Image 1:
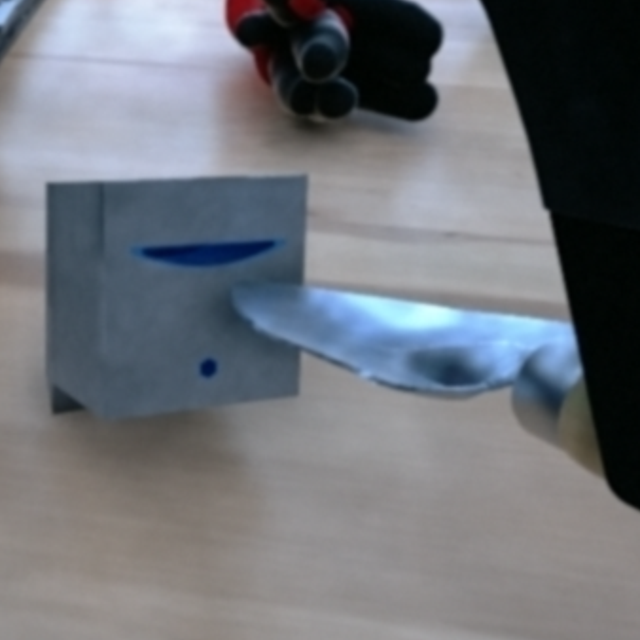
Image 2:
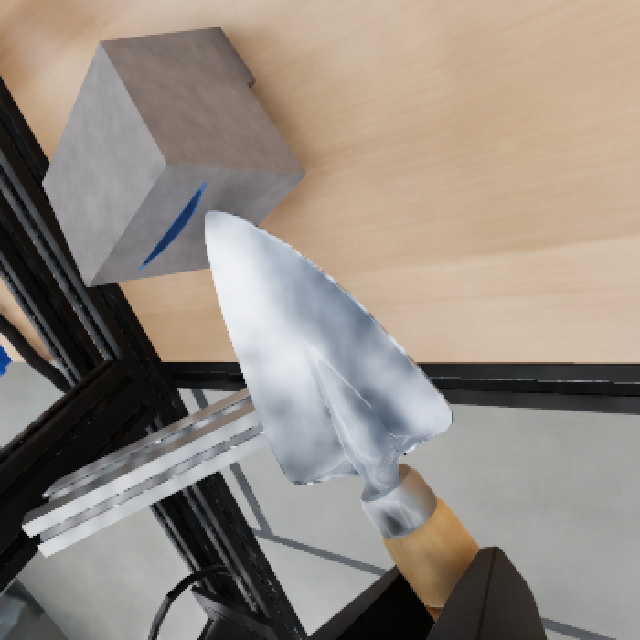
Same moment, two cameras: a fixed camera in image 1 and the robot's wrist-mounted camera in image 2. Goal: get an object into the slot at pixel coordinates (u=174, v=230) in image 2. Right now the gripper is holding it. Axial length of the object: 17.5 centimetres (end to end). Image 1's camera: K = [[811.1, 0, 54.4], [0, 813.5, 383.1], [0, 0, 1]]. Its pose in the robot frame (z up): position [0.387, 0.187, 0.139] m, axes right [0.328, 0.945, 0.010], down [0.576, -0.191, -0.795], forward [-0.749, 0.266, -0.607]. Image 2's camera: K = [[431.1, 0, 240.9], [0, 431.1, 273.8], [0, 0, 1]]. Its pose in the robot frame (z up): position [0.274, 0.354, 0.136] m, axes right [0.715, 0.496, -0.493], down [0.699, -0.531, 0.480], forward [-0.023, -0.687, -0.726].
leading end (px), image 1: [241, 281]
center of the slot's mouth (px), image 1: [210, 255]
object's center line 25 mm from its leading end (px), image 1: [310, 311]
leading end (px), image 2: [207, 212]
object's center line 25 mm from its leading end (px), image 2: [260, 287]
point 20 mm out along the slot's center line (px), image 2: [207, 293]
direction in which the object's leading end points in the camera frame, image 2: [-0.56, -0.80, 0.23]
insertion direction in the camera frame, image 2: [-0.47, -0.83, 0.30]
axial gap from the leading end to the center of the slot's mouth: 0.2 mm
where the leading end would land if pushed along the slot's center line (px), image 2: [207, 211]
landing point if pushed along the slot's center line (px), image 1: [241, 281]

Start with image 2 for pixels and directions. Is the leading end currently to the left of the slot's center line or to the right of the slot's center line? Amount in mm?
right, 10.0 mm

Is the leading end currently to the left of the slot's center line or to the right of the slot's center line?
right

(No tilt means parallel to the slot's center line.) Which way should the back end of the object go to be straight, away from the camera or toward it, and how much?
Toward the camera, 4 degrees.

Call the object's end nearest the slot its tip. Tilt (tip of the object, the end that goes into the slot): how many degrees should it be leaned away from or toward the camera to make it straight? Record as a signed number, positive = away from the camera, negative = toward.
4°

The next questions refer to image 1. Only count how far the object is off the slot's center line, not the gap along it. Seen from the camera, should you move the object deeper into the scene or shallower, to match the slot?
Shallower

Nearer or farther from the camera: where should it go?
nearer
